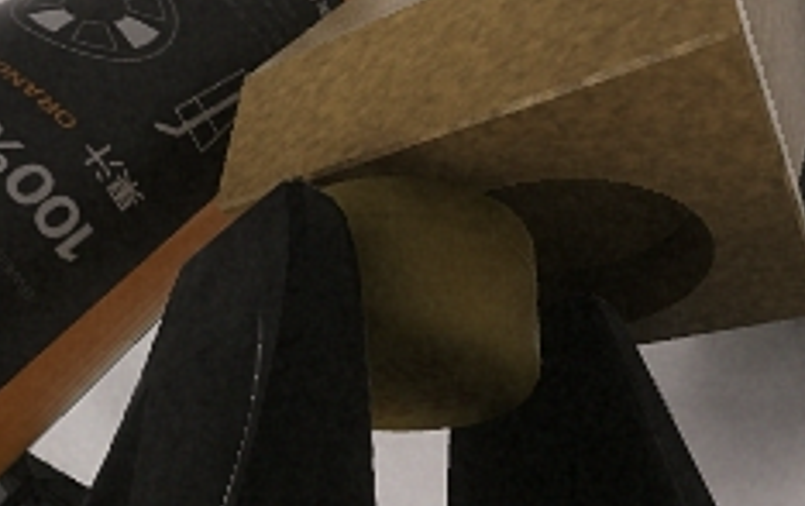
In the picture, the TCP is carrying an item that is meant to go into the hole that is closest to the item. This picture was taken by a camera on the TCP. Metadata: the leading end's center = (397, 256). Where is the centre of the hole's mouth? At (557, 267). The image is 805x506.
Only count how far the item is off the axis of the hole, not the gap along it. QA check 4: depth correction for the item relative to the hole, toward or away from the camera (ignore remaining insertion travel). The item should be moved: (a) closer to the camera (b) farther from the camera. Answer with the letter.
b
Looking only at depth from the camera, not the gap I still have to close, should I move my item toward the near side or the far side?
Toward the far side.
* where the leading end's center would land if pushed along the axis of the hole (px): (397, 248)
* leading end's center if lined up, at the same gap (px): (557, 275)
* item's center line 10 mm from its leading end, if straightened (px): (391, 333)
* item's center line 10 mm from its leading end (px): (396, 334)
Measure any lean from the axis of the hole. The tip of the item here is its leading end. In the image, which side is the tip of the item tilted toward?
Left
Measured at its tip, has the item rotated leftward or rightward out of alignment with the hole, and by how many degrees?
Leftward, 3°
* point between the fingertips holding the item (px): (406, 304)
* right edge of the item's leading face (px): (533, 251)
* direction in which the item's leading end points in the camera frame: [0.02, -0.84, 0.54]
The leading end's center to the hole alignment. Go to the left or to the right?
right
